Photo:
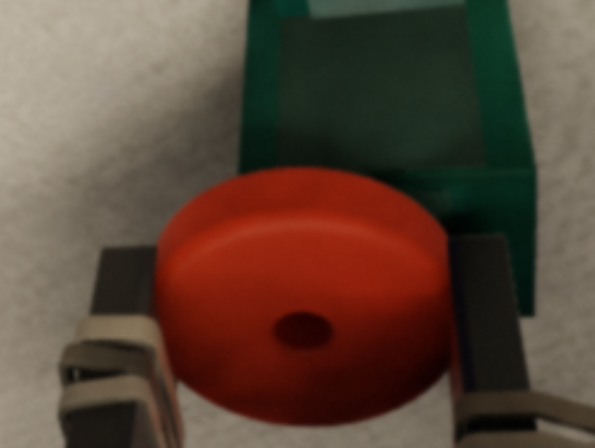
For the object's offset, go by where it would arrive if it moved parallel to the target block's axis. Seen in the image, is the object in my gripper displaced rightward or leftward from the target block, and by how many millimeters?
Leftward, 10.2 mm

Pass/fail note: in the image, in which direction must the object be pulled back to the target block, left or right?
Right

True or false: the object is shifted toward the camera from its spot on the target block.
True
